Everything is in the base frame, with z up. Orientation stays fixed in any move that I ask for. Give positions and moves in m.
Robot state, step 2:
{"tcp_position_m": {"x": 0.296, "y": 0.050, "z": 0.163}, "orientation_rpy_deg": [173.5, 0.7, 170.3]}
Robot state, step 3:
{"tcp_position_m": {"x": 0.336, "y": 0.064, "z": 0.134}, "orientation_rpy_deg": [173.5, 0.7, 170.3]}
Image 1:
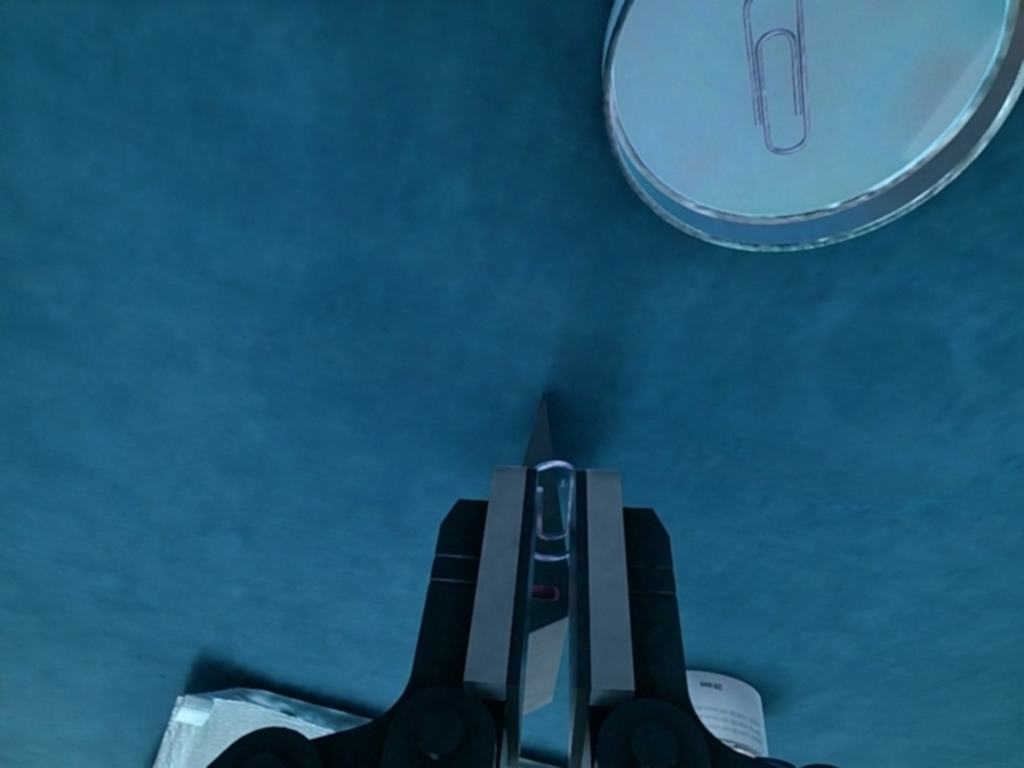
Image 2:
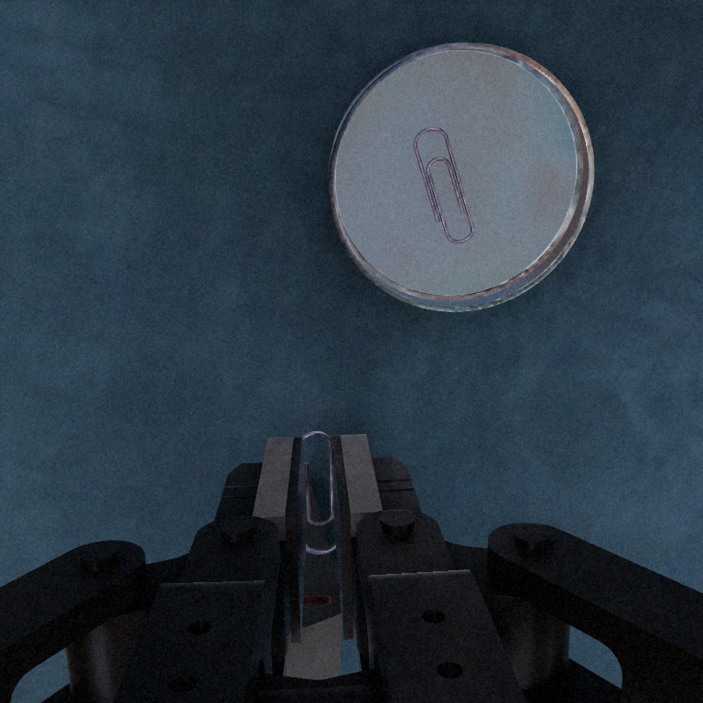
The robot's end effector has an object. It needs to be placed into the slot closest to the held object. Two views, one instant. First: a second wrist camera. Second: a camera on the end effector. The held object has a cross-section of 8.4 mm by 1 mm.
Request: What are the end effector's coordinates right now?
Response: {"x": 0.336, "y": 0.064, "z": 0.134}

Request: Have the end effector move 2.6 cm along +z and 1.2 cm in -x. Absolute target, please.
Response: {"x": 0.324, "y": 0.064, "z": 0.160}
